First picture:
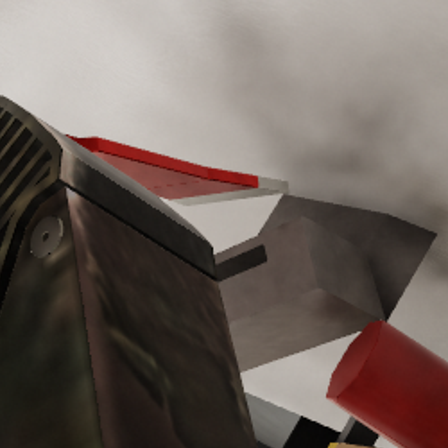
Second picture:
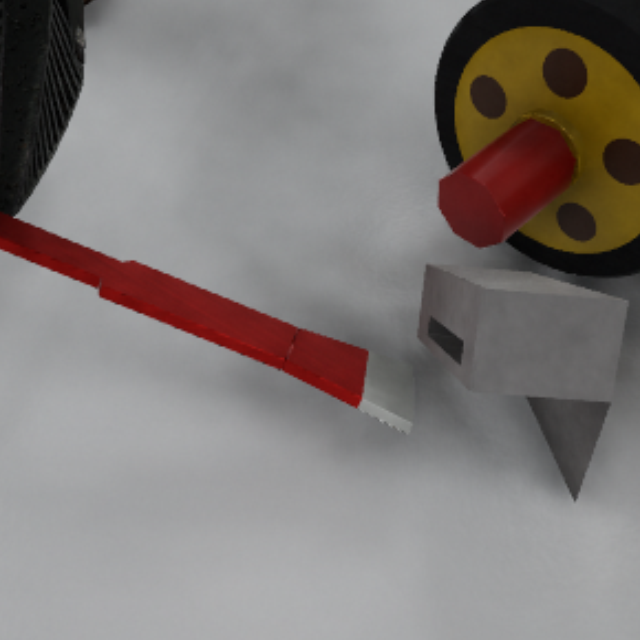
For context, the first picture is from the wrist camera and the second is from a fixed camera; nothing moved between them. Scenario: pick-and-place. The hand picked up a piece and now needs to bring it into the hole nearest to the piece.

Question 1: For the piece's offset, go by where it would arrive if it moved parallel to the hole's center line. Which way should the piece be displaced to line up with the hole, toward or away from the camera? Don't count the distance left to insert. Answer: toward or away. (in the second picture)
toward

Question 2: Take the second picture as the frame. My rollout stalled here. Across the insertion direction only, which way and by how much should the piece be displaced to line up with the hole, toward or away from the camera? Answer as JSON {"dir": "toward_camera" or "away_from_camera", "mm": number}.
{"dir": "toward_camera", "mm": 15}

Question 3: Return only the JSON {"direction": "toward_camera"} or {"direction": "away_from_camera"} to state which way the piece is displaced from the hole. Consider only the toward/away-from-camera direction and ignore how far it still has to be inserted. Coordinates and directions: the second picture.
{"direction": "away_from_camera"}

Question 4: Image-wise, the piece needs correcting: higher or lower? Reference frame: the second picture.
Higher

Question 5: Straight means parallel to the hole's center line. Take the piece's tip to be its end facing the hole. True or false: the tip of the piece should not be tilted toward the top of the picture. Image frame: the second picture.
False
